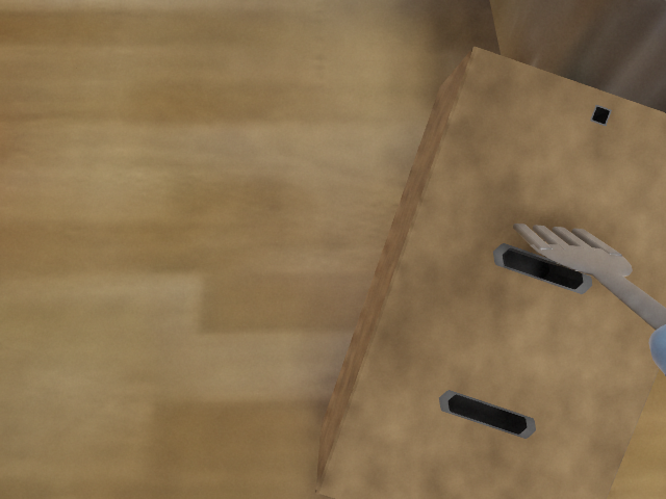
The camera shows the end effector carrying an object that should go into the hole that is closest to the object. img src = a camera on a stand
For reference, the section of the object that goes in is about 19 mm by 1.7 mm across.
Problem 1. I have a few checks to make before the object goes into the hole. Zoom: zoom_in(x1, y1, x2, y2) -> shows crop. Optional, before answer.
zoom_in(386, 90, 666, 370)
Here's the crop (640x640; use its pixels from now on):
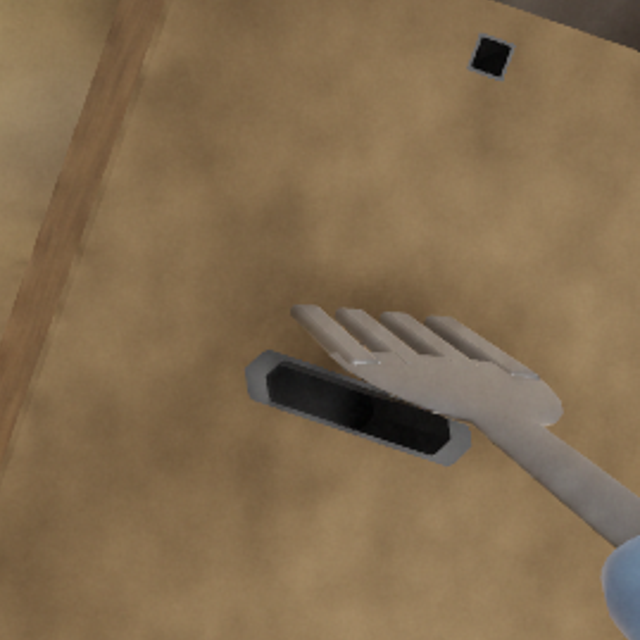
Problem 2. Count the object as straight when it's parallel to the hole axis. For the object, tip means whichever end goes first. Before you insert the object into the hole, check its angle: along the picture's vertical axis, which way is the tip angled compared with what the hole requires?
Up
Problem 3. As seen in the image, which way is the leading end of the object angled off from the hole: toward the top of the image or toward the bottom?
top
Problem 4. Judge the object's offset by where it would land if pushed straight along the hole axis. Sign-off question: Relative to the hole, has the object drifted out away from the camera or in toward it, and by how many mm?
In toward the camera, 2 mm
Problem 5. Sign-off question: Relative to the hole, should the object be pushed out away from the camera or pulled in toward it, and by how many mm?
Out away from the camera, 2 mm
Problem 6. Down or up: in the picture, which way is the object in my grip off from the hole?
up
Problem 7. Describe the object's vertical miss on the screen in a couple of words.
Too far up
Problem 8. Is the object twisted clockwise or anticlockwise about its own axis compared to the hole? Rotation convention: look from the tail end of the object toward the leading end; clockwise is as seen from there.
Anticlockwise
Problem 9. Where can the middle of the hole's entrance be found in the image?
x=358, y=408
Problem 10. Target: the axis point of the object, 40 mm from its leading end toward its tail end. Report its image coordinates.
x=554, y=464
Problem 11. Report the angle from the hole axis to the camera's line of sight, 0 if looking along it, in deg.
23.5°
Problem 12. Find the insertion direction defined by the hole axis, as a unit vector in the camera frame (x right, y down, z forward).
[0.01, -0.08, 1.00]
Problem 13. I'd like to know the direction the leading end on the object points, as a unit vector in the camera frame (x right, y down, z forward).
[0.06, -0.32, 0.95]
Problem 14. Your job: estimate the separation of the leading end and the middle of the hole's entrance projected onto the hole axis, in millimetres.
3 mm
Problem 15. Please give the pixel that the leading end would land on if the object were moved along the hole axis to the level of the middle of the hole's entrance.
x=359, y=314
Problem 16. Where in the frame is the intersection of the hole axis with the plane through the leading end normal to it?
x=369, y=411
